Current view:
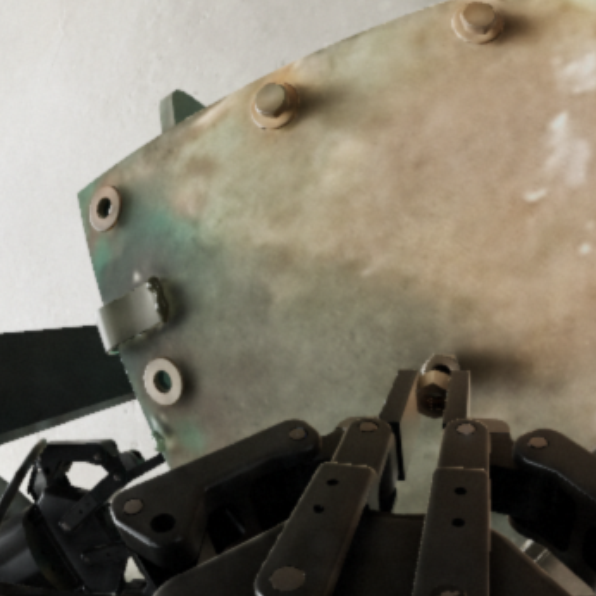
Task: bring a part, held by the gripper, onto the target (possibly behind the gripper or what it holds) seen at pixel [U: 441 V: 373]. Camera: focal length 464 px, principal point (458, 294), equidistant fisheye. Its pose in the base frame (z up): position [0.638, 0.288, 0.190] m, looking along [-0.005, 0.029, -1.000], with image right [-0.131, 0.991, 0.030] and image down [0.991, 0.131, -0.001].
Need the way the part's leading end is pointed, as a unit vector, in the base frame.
[-0.46, 0.03, -0.89]
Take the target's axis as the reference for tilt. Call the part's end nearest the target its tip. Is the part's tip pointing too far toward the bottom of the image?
No
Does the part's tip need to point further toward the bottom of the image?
Yes
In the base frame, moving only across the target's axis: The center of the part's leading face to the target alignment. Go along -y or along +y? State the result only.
+y
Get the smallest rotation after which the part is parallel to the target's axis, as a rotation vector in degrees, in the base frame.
[-2, -27, 0]
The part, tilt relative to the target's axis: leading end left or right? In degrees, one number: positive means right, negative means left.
5
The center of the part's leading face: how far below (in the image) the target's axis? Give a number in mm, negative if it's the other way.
1.7
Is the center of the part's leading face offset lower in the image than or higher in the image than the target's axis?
Lower
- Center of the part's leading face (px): (436, 387)
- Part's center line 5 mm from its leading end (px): (434, 395)
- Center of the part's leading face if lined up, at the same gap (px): (441, 382)
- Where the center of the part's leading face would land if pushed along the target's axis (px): (436, 378)
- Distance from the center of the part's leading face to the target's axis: 2.6 mm
